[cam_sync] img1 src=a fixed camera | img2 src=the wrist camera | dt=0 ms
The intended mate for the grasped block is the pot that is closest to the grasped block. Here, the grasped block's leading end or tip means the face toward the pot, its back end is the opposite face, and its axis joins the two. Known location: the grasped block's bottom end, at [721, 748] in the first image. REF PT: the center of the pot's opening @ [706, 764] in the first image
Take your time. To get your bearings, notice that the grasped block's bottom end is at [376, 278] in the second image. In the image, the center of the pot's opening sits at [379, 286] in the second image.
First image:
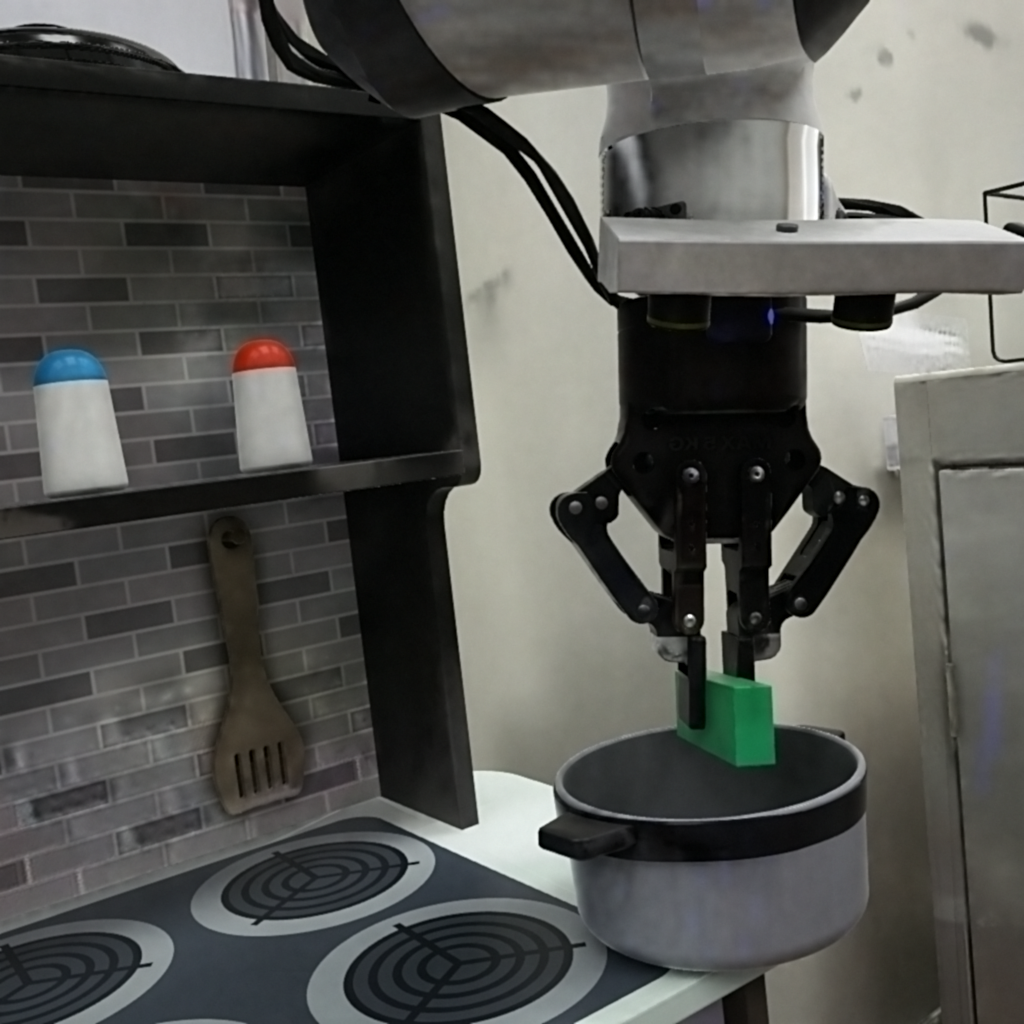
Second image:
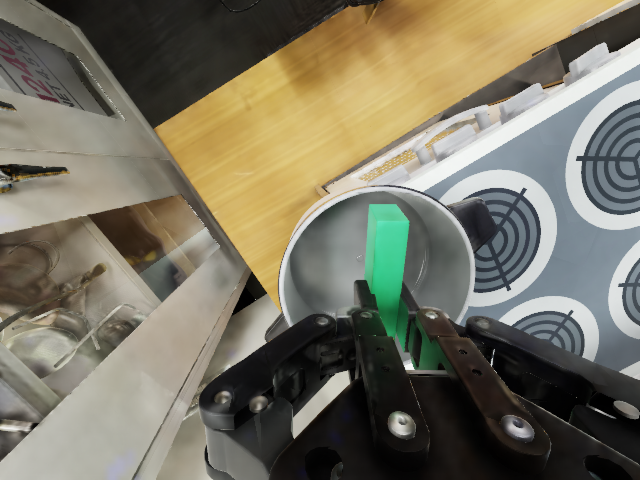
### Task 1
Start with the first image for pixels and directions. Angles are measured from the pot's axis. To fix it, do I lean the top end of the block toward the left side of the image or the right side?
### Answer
Left side
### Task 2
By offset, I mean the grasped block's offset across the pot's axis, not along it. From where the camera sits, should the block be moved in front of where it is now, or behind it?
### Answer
behind
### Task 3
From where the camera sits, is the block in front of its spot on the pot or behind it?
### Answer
in front
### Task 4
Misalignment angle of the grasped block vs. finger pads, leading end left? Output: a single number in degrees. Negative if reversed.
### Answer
0
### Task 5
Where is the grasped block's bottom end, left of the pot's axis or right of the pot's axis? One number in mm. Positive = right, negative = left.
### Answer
+6.9
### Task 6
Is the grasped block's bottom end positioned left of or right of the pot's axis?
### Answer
right
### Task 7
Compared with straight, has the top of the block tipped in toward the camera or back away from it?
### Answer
It has tipped 9 degrees back away from the camera.
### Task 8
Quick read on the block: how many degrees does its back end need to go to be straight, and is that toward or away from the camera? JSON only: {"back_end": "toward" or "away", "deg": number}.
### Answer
{"back_end": "toward", "deg": 9}
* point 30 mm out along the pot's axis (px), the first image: [698, 693]
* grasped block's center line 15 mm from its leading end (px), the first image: [719, 711]
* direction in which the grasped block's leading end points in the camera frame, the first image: [0.04, 1.00, -0.08]
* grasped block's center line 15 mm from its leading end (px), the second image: [380, 291]
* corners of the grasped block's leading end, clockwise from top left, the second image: [368, 203], [396, 203], [382, 339], [359, 339]
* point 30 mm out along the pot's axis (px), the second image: [394, 309]
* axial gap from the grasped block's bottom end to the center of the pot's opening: 8.6 mm
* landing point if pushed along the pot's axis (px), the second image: [372, 273]
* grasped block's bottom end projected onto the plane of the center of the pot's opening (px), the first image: [723, 769]
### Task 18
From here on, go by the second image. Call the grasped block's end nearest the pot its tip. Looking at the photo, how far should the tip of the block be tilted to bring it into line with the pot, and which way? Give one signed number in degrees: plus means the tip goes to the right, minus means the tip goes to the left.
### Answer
-5°
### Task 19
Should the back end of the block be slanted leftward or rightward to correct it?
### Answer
It should be slanted rightward.
